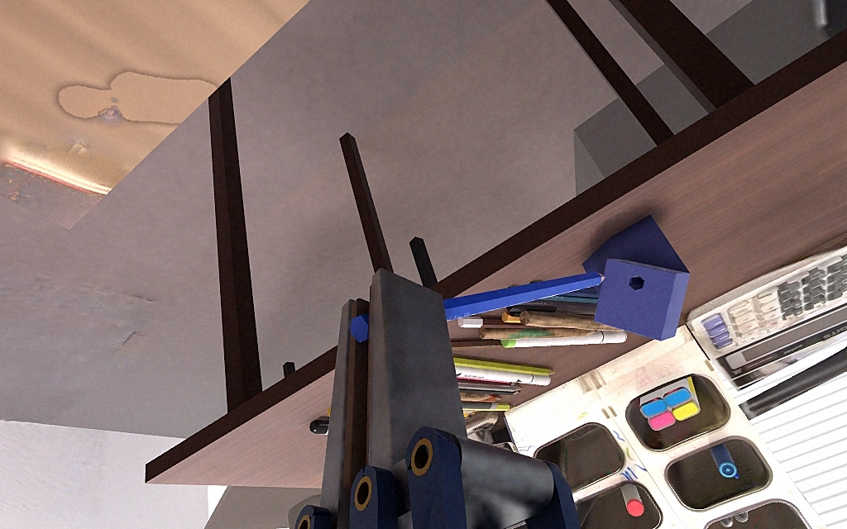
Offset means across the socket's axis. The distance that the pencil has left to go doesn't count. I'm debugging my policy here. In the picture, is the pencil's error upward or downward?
Upward

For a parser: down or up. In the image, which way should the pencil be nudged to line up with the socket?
down

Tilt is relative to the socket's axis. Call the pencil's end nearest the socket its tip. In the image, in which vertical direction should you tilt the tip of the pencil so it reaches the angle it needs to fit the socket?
Down

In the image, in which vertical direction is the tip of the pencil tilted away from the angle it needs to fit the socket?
Up

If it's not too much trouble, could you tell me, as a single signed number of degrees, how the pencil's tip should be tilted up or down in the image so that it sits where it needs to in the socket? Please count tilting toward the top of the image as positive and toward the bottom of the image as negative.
-4.3°

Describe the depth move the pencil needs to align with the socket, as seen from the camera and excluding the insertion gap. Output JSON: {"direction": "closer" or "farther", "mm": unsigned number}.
{"direction": "closer", "mm": 5}

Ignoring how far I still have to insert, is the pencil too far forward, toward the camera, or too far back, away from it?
It's too far back.

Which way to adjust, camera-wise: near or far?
Near.
